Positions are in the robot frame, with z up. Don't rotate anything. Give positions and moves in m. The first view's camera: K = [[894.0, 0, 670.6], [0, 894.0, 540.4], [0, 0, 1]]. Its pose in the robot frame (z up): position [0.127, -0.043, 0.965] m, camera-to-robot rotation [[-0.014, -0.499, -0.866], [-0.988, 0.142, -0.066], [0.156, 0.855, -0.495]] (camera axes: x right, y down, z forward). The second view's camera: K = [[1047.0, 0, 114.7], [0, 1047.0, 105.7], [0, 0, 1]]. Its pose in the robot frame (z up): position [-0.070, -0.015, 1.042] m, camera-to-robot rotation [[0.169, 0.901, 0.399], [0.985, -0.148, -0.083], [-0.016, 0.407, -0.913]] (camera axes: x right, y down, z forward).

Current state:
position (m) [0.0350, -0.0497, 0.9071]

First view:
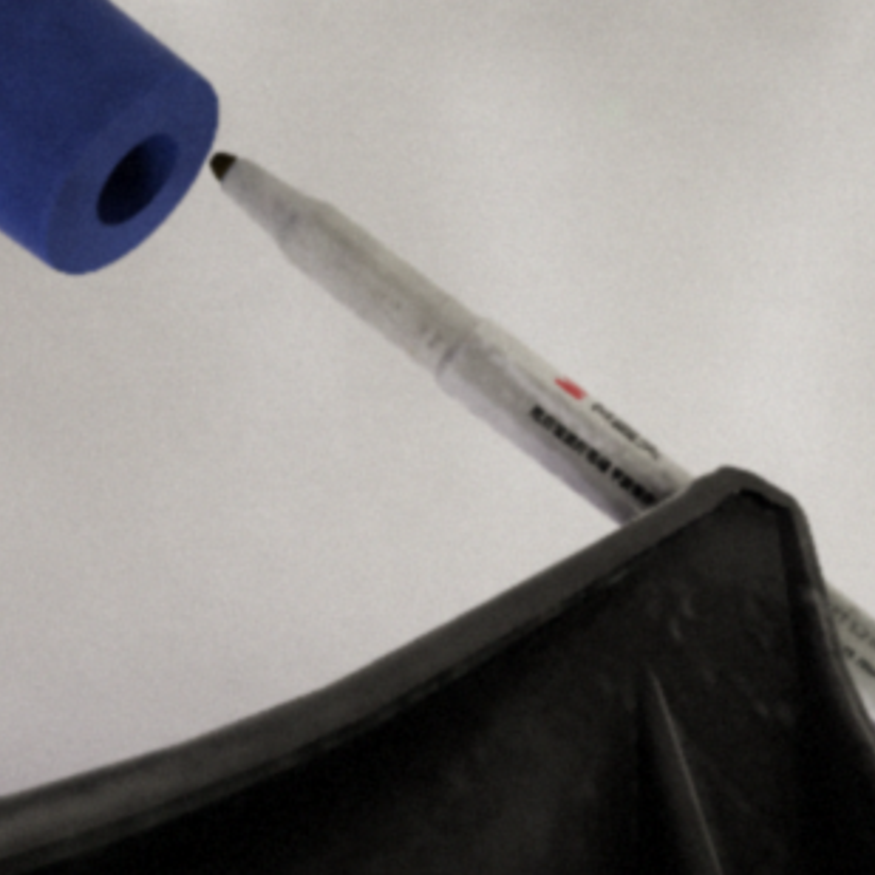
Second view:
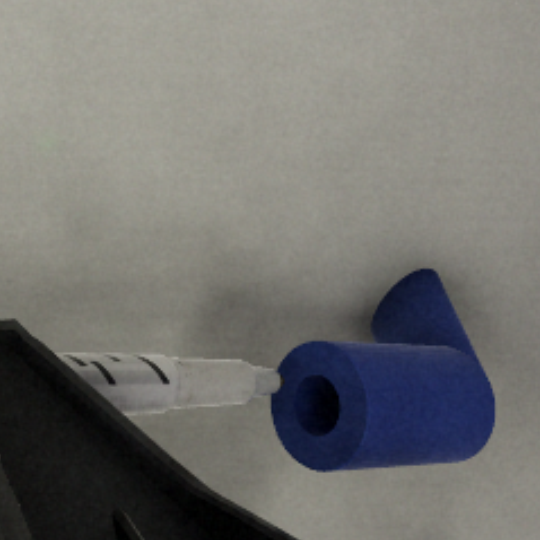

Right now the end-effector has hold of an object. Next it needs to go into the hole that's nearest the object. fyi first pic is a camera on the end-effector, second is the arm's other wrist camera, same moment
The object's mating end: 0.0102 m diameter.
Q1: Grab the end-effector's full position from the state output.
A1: [0.0350, -0.0497, 0.9071]
